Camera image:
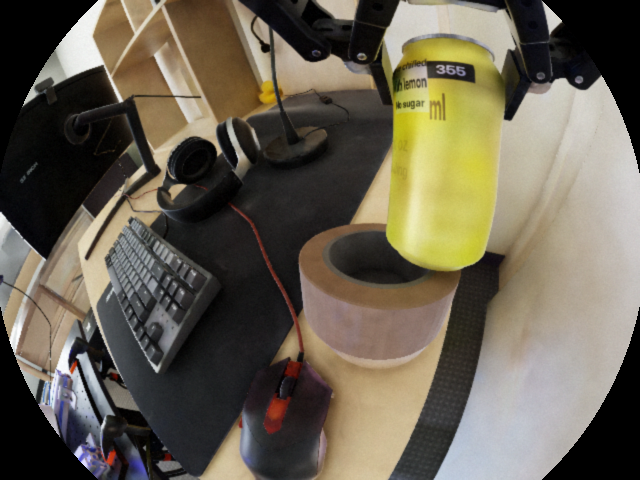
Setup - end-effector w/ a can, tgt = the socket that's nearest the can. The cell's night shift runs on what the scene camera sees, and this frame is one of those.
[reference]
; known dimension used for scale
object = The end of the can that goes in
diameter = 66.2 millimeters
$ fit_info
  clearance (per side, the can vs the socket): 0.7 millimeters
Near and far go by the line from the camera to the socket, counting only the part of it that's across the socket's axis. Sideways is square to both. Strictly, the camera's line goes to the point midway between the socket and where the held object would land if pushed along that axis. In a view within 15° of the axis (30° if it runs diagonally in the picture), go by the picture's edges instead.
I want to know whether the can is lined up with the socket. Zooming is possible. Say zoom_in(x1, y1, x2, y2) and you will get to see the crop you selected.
zoom_in(260, 30, 590, 360)
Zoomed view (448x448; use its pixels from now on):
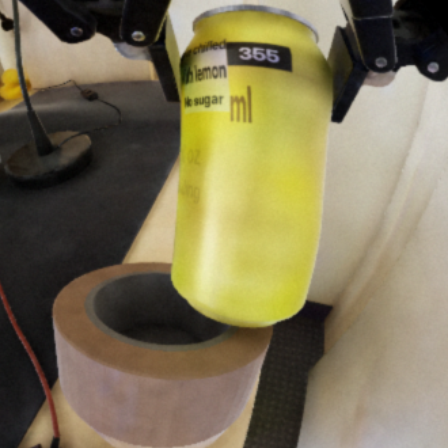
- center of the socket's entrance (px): [164, 302]
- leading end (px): [234, 299]
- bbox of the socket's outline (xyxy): [93, 273, 235, 345]
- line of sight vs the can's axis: 65°
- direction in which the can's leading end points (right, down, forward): [0.02, 0.90, 0.43]
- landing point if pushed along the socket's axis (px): [234, 303]
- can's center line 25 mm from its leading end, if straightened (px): [243, 249]
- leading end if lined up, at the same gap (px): [165, 297]

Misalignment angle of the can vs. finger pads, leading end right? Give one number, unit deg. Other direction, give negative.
-1

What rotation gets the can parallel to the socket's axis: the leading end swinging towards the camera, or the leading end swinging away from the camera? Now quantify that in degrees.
1° away

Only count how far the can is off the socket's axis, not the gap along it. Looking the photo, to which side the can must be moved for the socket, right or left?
Left

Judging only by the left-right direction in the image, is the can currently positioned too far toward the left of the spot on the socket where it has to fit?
No

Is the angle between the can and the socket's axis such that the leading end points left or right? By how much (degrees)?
1° left
